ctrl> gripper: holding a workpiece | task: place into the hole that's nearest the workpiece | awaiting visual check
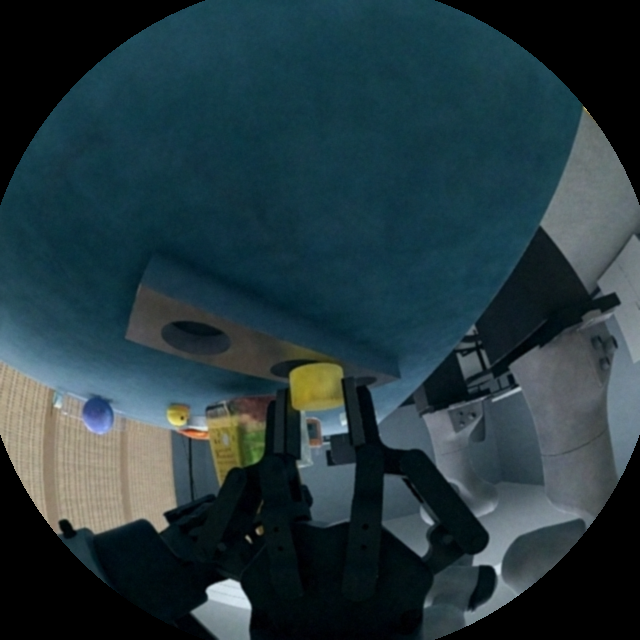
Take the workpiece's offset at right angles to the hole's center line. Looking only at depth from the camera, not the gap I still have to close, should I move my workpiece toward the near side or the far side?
Toward the near side.

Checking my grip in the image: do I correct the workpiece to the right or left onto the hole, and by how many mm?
Left, 9.9 mm
